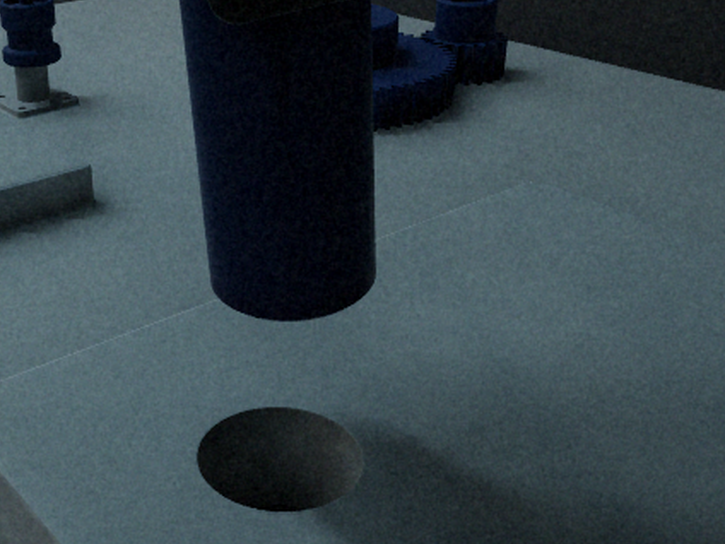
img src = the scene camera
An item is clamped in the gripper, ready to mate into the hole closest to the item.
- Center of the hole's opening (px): (279, 454)
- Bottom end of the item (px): (292, 277)
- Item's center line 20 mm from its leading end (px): (280, 85)
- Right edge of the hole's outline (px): (362, 457)
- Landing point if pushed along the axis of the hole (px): (290, 435)
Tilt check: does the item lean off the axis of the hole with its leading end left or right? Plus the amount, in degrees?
Right, 4°
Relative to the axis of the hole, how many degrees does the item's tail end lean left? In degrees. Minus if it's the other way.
4
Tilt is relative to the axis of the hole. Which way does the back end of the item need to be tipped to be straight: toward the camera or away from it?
The back end needs to be tipped away from the camera.
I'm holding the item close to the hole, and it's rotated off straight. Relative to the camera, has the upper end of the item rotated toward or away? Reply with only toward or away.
toward
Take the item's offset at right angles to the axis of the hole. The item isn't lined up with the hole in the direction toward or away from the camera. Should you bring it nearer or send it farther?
Nearer
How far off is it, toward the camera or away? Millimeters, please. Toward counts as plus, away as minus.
-3.3 mm
